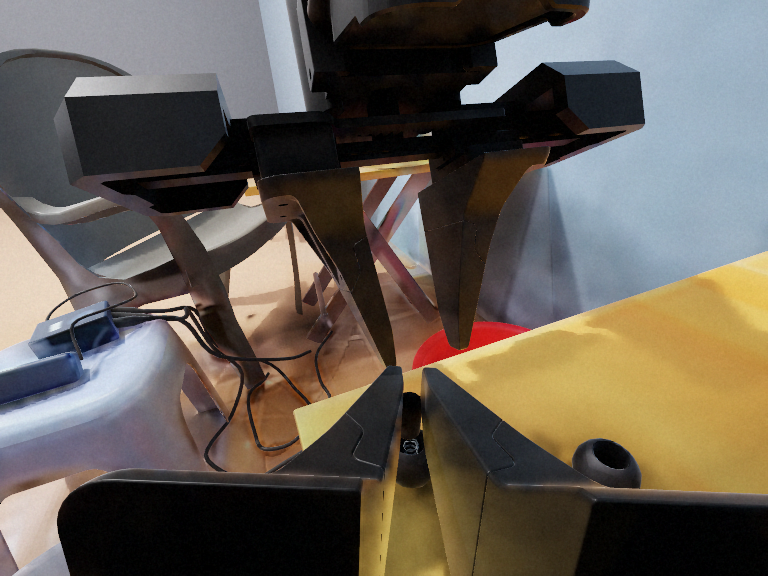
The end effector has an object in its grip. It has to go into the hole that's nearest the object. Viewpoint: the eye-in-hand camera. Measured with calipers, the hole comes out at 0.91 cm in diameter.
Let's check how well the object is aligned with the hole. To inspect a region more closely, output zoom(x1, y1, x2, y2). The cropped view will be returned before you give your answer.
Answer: zoom(340, 370, 440, 470)
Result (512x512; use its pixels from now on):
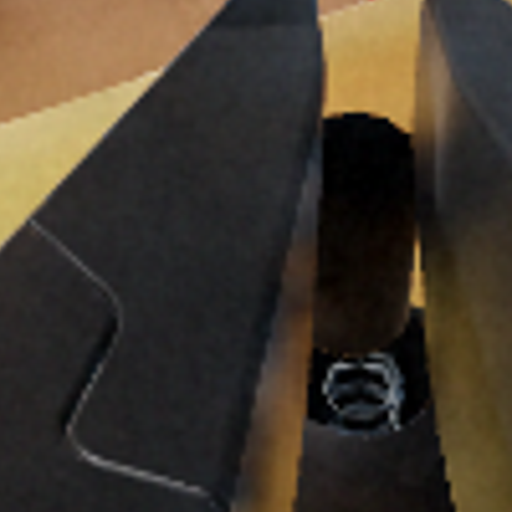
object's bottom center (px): (346, 310)
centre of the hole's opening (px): (362, 365)
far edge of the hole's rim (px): (359, 303)
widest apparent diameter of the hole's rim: 148 px
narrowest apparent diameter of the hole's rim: 127 px
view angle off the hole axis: 38 degrees
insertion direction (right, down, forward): [0.06, 0.88, 0.47]
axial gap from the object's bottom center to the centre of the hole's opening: 2.7 mm
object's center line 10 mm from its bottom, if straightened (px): (340, 192)
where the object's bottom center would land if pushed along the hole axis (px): (347, 340)
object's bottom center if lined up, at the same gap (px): (361, 334)
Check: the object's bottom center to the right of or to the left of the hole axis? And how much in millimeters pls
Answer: 0.8 mm left
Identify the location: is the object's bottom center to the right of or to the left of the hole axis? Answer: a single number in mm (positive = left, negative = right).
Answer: +0.8
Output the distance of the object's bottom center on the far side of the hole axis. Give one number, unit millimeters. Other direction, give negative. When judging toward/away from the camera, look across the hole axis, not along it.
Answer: +1.8
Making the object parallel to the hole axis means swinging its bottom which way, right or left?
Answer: right
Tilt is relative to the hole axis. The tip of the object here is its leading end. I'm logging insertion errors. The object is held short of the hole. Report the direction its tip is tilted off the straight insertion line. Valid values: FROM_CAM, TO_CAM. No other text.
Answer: TO_CAM
